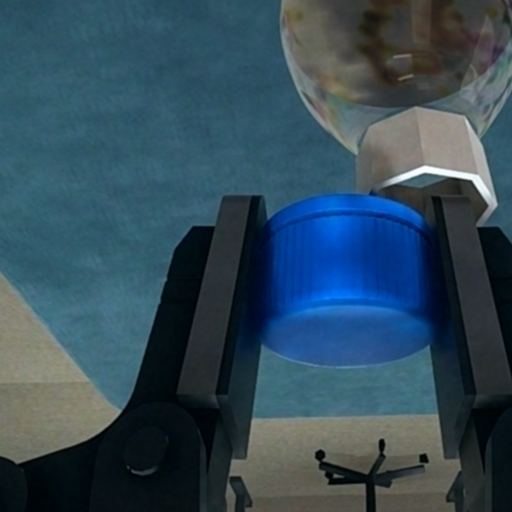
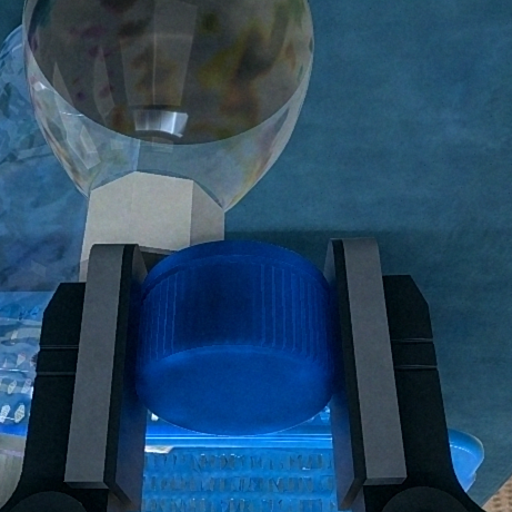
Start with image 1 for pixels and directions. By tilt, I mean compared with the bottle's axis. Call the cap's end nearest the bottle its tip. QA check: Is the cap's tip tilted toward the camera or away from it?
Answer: The tip is tilted 4.2° toward the camera.

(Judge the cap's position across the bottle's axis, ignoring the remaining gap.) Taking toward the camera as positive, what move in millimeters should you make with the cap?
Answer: 1 mm

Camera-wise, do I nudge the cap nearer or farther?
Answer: nearer

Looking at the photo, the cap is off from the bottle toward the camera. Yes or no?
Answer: No

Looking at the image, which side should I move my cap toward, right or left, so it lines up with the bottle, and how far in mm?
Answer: Right, 15 mm

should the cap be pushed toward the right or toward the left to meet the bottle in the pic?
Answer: toward the right

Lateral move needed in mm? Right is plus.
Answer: 15 mm
